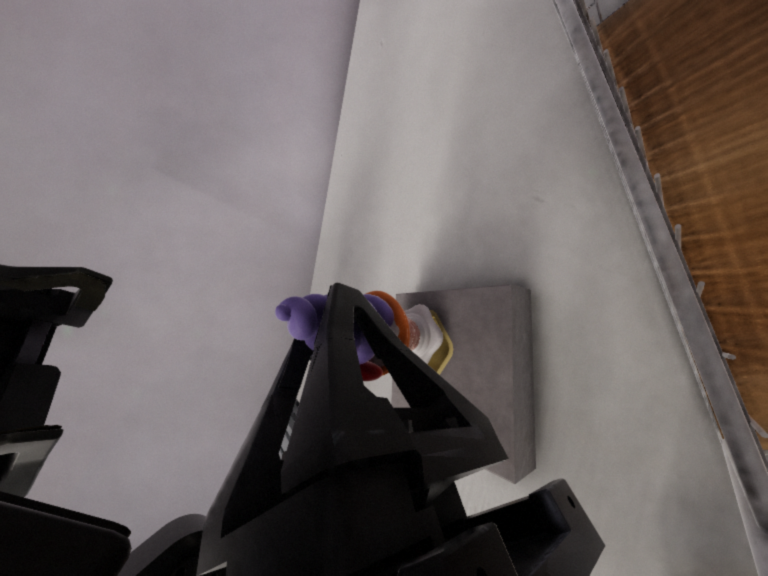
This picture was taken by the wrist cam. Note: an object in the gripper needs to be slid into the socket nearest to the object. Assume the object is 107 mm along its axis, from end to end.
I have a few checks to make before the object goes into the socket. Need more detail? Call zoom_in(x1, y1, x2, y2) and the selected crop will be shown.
zoom_in(130, 160, 480, 510)
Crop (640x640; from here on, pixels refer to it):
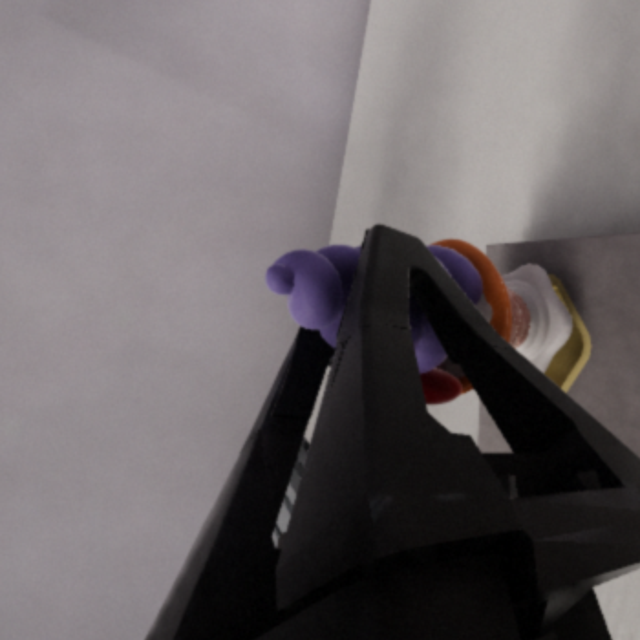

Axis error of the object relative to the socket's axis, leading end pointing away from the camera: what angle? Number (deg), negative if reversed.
10

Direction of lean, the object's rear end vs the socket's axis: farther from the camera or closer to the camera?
Closer

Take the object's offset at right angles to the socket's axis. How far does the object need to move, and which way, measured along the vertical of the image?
6.7 mm toward the bottom

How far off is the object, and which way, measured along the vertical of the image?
6.7 mm toward the top
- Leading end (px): (522, 321)
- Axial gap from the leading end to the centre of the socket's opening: 7.5 mm
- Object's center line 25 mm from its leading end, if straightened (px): (472, 320)
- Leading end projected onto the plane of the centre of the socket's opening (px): (536, 321)
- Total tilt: 10 degrees
